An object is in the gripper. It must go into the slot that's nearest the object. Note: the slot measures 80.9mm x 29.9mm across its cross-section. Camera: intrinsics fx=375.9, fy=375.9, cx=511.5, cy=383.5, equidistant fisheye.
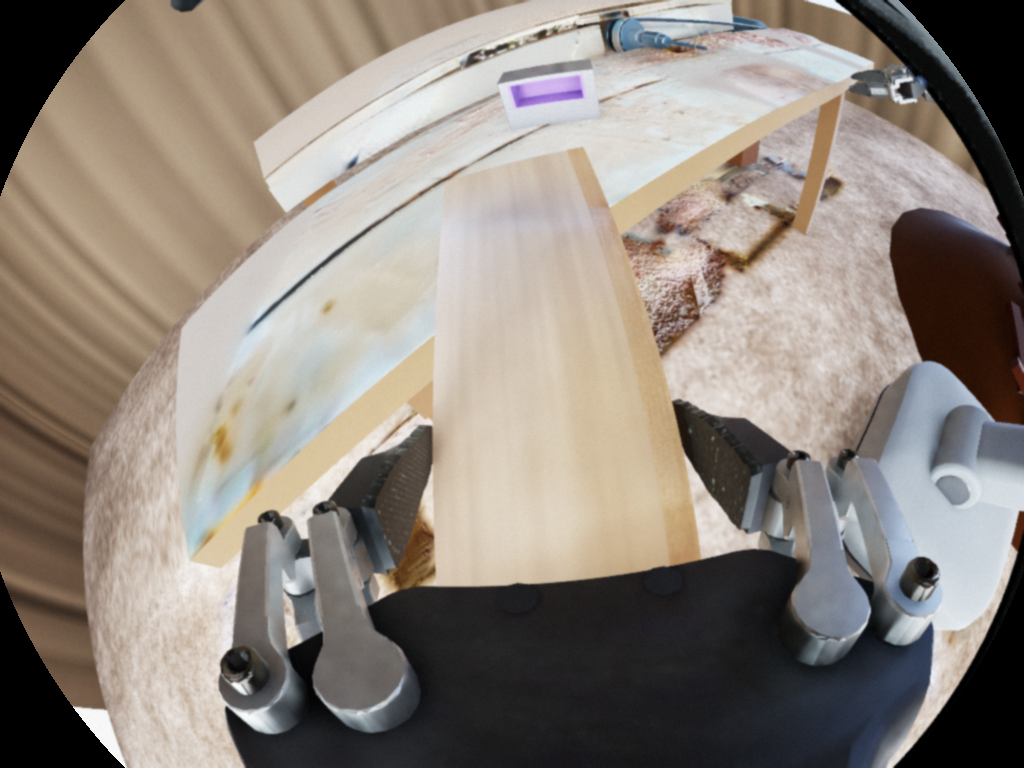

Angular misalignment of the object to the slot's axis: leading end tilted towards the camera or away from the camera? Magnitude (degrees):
1° towards
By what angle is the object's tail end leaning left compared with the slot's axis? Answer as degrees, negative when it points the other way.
-11
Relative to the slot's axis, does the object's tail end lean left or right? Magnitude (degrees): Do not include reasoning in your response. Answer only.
11° right
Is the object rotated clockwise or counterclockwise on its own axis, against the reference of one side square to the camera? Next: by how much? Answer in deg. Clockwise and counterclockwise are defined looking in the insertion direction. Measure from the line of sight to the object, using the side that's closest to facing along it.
7° counterclockwise
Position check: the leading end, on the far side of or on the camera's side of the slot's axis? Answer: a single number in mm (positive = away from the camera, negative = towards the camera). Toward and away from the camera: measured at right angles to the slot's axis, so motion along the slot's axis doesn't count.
-24
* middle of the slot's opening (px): [547, 91]
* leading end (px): [519, 181]
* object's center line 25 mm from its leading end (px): [523, 206]
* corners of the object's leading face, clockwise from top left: [445, 181], [583, 146], [589, 186], [462, 216]
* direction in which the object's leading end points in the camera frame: [-0.07, -0.90, 0.43]
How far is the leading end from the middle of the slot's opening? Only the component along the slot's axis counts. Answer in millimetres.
Hard to tell from this far: probably 222 to 271 mm. A closer look would help.
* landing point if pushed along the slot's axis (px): [541, 72]
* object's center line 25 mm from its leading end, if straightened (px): [514, 205]
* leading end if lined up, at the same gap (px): [530, 215]
